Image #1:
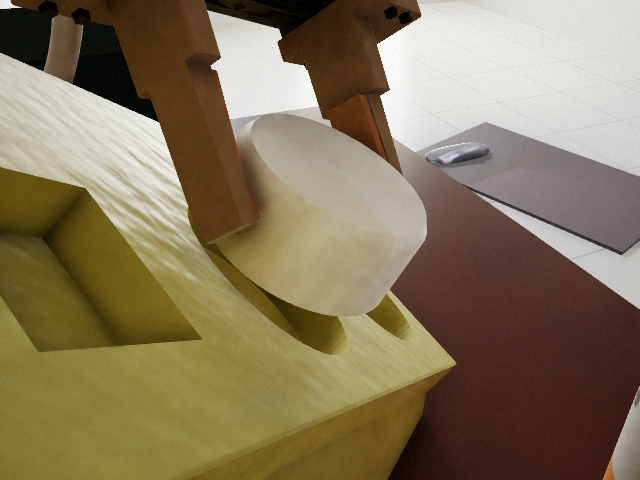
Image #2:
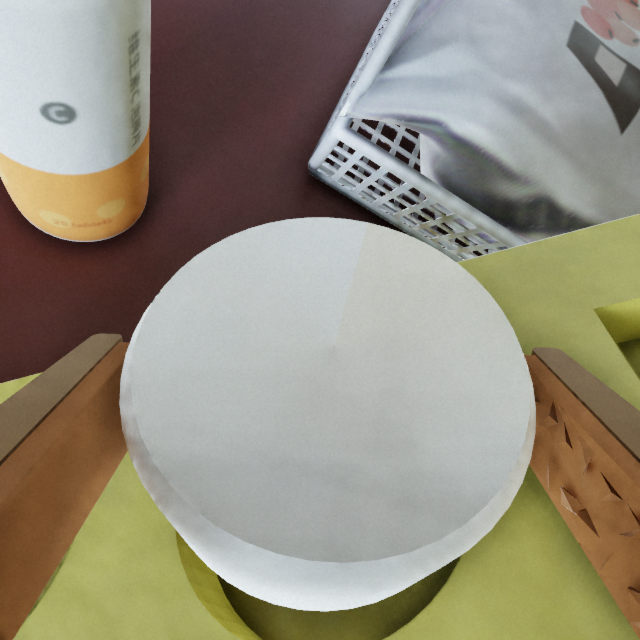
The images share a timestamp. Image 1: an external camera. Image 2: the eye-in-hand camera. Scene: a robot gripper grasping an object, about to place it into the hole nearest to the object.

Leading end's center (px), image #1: [297, 243]
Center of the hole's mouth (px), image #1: [270, 274]
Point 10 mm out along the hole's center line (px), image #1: [296, 248]
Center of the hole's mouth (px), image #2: [314, 466]
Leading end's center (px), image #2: [321, 424]
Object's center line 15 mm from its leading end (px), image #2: [328, 378]
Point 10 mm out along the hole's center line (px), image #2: [296, 443]
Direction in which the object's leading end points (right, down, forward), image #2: [-0.07, 0.60, 0.79]
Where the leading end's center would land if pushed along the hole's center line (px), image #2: [340, 454]
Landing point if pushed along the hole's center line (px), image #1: [265, 277]

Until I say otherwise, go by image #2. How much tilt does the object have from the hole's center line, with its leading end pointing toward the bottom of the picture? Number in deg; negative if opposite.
-3

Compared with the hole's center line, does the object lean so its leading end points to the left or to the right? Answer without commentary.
Left

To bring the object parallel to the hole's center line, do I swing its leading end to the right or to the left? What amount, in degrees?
Right, 21°

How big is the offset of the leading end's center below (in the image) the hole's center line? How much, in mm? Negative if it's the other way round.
-1.6

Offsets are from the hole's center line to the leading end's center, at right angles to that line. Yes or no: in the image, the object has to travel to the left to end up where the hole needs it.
Yes

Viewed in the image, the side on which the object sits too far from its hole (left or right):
Right

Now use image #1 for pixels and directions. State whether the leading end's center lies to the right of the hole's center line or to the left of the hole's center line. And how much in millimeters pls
Left, 0.6 mm
